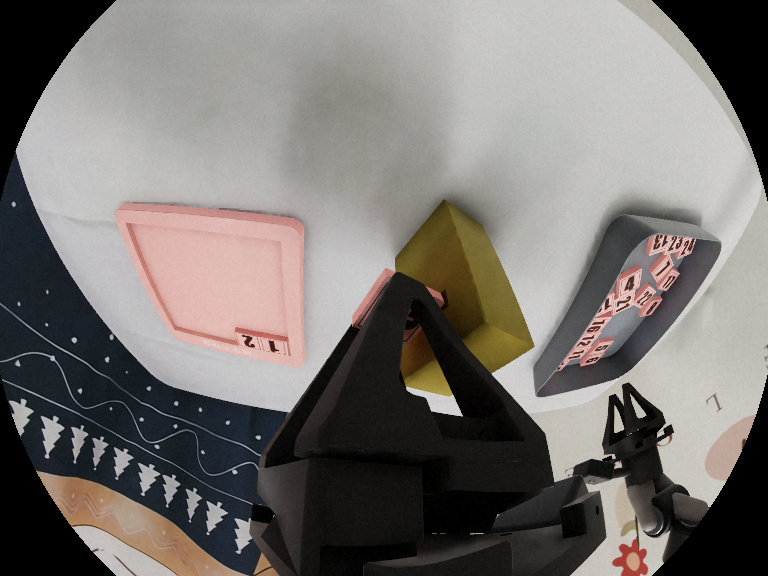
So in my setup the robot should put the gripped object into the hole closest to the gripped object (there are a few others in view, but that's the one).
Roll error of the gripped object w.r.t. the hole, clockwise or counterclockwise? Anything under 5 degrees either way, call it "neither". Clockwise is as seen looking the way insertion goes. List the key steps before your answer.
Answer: Across its leading end, its midline runs from [405, 340] to [443, 297]
Matched to the hole, that would run from [405, 336] to [444, 302]
So it's rolled about 11° counterclockwise
So: counterclockwise
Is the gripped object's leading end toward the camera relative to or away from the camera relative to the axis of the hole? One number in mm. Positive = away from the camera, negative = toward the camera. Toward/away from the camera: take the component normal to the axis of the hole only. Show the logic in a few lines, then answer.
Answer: Leading end at [423, 320], hole at [424, 317]
Gap along the axis ≈ 3.1 mm
Pushed straight in, it lands at [428, 322]
Its miss has a component of 6.4 px toward the camera
Scale that way ≈ 1.1 px/mm
Offset = 6.4 / 1.1 = 5.8 mm
So: -5.8
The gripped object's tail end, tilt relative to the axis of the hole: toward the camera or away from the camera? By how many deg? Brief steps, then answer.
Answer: If it were straight, the gripped object would be seen about 58° from end-on
It's seen about 57° from end-on
Its tail end leans 58 - 57 = 1° toward the camera, so its leading end points away from the camera
So: toward, 1 degree
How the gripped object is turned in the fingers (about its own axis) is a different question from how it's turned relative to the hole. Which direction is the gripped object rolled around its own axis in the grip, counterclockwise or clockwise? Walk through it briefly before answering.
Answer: Across its leading end, its midline runs from [405, 340] to [443, 297]
Square in the fingers, that would run from [405, 336] to [444, 302]
So it's rolled about 11° counterclockwise
So: counterclockwise
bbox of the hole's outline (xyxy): [403, 288, 448, 343]
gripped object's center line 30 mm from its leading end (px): [367, 298]
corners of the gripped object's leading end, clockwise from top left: [441, 293], [445, 302], [407, 345], [404, 335]
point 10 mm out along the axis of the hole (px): [407, 310]
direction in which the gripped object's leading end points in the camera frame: [0.85, 0.36, 0.38]
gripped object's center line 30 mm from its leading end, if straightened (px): [367, 297]
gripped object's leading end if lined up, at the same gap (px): [419, 315]
